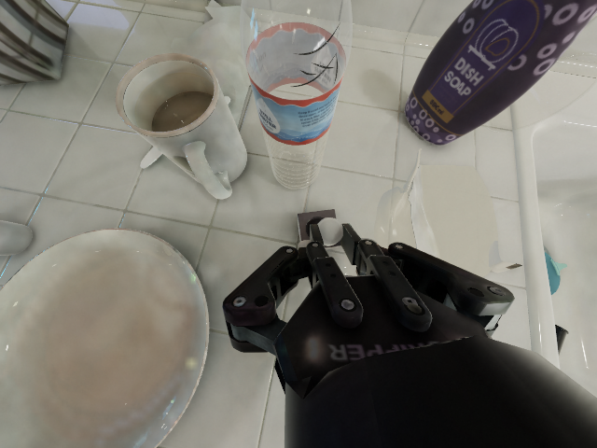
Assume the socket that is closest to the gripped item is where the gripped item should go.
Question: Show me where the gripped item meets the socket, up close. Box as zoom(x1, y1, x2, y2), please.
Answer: zoom(290, 180, 390, 280)
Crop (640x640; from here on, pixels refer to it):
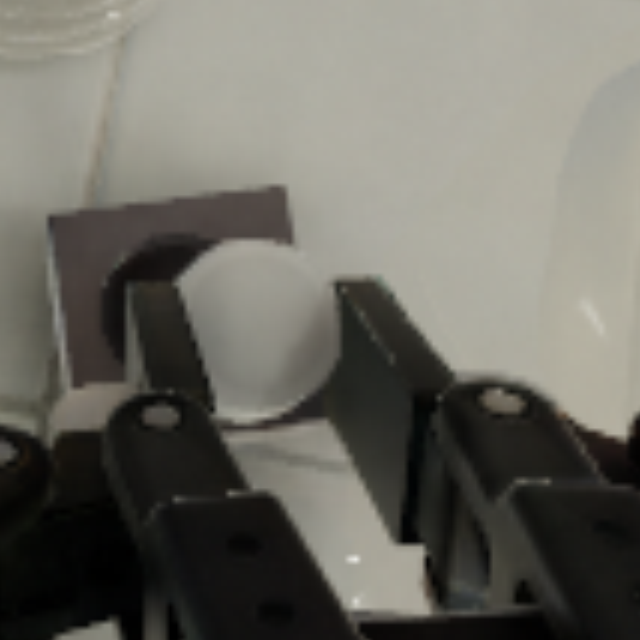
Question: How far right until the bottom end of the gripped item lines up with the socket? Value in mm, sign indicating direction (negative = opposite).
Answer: -6.8
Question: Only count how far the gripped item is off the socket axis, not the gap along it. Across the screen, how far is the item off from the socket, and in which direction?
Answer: 6.8 mm to the right
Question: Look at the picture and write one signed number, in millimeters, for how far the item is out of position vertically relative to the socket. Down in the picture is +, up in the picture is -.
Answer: +8.1 mm
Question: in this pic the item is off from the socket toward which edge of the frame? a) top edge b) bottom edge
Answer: b
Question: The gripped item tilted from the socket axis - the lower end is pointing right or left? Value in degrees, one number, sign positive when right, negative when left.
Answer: -1.2
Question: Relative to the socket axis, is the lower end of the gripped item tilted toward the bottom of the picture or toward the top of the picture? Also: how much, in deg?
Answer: 0.8 degrees up
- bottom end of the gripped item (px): (240, 337)
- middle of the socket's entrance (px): (179, 310)
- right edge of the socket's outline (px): (258, 310)
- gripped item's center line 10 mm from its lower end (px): (253, 326)
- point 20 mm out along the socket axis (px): (194, 285)
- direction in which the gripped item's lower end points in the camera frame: [-0.03, 0.20, 0.98]
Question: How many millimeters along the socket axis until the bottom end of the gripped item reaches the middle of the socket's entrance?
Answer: Hard to tell from nearly end-on: about 5 to 26 mm. A side view would settle it.
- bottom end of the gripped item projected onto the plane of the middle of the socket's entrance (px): (220, 357)
